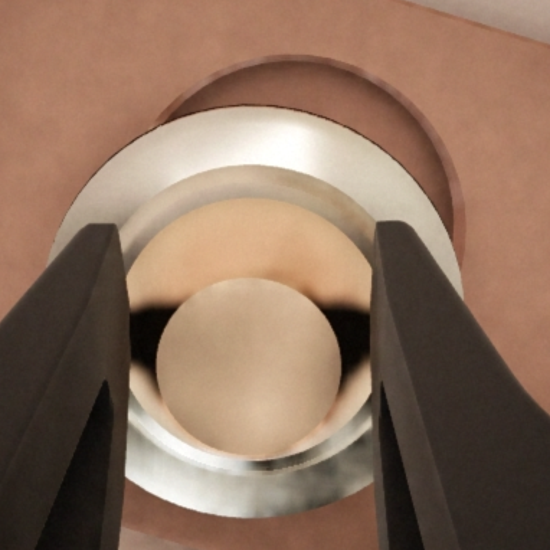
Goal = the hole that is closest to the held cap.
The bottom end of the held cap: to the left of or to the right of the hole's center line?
left

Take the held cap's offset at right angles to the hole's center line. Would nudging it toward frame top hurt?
No

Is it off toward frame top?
No

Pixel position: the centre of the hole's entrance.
(291, 232)

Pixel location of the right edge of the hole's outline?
(466, 232)

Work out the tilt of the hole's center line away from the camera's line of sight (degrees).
3.7°

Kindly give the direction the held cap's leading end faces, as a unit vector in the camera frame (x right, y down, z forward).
[0.02, -0.26, 0.97]

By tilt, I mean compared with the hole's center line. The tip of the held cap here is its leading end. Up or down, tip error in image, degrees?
Up 6.4°

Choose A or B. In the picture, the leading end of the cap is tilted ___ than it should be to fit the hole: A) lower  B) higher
B

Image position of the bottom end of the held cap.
(252, 315)

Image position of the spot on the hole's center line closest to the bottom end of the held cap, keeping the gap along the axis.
(292, 252)

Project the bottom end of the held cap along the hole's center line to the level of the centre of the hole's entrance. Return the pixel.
(258, 283)

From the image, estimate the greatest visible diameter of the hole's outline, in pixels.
350 px

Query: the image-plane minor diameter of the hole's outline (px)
347 px

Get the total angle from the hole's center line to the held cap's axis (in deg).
6.4°
